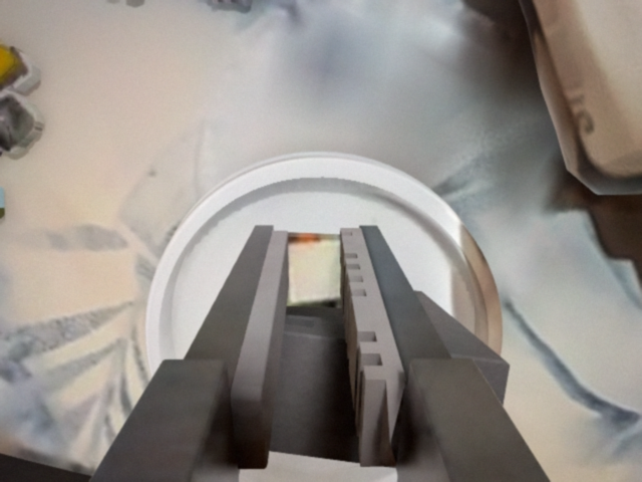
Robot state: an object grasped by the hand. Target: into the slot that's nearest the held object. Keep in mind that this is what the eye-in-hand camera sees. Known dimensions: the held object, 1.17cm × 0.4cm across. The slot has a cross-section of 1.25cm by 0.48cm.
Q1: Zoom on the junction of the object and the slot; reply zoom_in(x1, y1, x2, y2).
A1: zoom_in(160, 180, 390, 410)
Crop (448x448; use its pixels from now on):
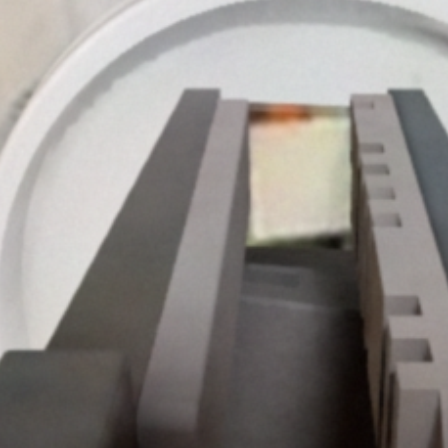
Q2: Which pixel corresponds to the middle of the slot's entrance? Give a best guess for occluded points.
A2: [237, 273]
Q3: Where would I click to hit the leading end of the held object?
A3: [300, 240]
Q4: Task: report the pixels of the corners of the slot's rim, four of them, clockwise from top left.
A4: [181, 259], [299, 275], [297, 288], [172, 271]
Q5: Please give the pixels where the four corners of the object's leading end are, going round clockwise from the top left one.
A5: [245, 231], [354, 235], [357, 249], [243, 245]
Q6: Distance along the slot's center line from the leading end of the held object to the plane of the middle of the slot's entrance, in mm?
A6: 3.6 mm
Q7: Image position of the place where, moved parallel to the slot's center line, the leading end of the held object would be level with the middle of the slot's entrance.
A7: [295, 273]
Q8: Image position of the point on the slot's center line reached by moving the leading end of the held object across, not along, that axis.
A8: [242, 238]
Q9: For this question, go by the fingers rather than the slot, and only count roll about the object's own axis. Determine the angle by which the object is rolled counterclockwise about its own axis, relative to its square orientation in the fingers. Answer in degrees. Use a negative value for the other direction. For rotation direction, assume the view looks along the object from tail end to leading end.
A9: 0
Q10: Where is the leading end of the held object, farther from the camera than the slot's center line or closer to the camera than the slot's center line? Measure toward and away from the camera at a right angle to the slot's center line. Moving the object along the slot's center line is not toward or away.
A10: farther
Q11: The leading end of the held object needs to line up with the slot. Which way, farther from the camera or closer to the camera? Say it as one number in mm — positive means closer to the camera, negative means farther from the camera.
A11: 2.6
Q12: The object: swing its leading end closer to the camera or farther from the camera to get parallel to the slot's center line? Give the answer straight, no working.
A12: closer
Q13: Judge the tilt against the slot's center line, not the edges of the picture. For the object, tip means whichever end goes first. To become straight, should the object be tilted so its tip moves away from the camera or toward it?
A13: It should be tilted so its tip moves toward the camera.
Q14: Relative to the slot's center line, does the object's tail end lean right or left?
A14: left
